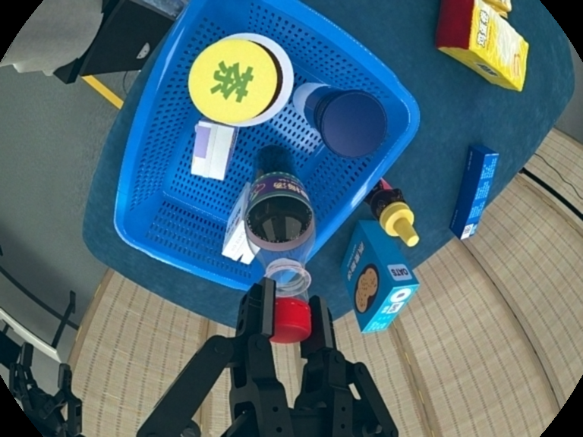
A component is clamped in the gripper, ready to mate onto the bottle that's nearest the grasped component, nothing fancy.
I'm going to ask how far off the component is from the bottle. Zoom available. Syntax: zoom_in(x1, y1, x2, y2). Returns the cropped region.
zoom_in(240, 260, 340, 360)
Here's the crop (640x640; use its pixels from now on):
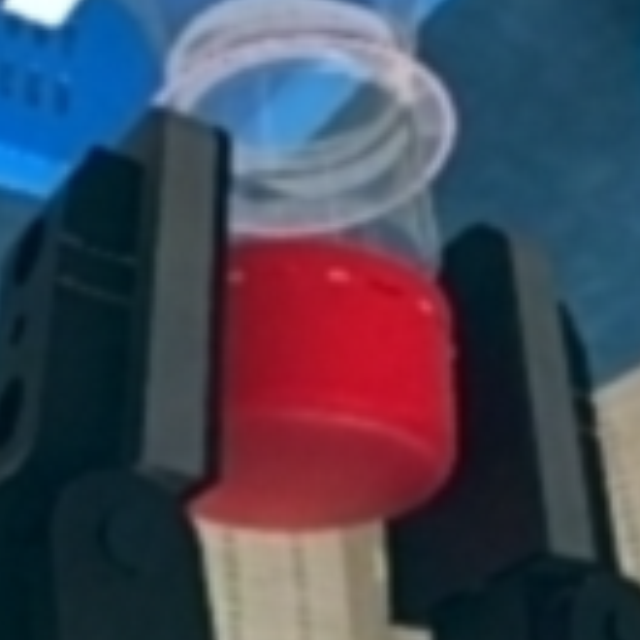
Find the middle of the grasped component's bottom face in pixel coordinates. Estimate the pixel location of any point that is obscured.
(290, 323)
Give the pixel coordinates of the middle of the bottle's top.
(312, 275)
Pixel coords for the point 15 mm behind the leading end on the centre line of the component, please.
(290, 460)
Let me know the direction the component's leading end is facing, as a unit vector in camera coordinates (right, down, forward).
[-0.01, -0.59, 0.81]
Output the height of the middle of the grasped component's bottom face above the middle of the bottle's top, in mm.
3.5 mm
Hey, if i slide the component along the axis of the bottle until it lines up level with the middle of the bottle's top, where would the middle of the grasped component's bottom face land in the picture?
(287, 293)
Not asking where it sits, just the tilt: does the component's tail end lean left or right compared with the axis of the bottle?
left
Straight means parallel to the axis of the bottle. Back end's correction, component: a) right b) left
a
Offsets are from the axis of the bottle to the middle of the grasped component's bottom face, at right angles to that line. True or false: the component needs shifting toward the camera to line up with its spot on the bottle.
True
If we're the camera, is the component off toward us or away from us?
away from us
